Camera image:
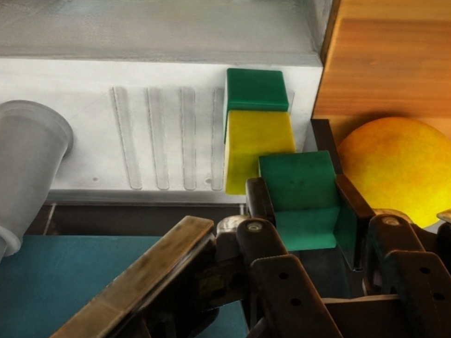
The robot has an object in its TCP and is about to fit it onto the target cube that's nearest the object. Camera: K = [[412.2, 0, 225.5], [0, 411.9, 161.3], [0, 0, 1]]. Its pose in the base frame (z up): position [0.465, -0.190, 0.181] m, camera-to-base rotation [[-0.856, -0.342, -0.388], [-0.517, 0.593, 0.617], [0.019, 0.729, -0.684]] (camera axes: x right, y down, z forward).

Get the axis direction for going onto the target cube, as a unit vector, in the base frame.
[0.00, 0.00, -1.00]

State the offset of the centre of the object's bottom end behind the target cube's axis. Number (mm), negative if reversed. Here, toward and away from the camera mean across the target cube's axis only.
-0.9

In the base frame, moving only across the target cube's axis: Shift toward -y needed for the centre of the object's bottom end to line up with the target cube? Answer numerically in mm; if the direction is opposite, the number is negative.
-10.2

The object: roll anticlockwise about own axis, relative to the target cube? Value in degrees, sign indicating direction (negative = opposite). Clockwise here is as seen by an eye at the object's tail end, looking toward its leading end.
8

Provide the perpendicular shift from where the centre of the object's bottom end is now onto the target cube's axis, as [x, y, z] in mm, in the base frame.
[10.3, 10.2, 0.0]

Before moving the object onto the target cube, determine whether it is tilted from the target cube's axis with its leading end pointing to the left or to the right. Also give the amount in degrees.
1° left

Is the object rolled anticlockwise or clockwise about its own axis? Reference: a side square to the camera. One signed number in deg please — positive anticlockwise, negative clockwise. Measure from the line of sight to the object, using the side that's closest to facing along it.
-9

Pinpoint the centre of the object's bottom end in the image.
(291, 175)

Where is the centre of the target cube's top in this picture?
(259, 176)

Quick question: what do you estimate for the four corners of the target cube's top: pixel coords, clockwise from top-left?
(229, 152), (296, 154), (285, 197), (225, 196)

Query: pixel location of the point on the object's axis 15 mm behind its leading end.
(297, 202)

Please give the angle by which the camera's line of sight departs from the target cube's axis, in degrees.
49

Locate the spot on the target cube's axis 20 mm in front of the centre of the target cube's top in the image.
(262, 212)

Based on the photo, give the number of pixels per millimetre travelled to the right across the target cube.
2.2

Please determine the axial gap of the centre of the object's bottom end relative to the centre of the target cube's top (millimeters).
2.6

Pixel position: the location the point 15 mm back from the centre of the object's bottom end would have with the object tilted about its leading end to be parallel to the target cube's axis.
(296, 202)

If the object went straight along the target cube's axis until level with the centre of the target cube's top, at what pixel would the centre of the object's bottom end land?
(291, 171)
